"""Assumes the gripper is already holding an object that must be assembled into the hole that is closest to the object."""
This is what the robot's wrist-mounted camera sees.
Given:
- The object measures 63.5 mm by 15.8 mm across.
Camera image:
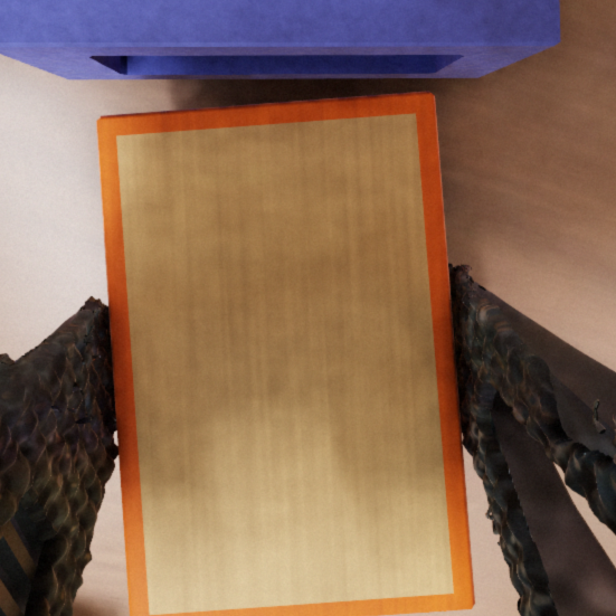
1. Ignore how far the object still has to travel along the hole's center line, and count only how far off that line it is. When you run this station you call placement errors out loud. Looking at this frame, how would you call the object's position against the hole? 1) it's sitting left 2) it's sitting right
1
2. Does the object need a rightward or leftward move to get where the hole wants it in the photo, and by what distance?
Rightward, 2.4 mm
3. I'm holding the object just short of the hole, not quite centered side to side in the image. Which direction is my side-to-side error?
Leftward.
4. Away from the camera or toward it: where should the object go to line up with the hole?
Toward it
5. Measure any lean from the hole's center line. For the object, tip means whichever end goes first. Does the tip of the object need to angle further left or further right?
Further right
